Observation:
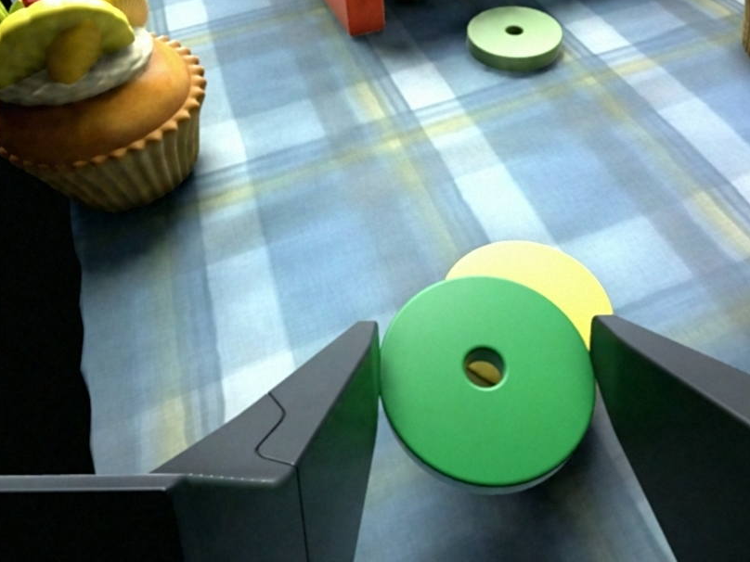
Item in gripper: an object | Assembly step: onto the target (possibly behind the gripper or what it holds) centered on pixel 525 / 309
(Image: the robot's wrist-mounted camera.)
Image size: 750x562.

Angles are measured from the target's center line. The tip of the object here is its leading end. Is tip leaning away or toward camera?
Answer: away
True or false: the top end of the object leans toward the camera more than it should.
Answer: True
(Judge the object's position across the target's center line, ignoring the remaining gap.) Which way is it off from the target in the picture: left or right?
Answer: Left
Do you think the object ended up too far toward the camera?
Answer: Yes
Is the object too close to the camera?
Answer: Yes.
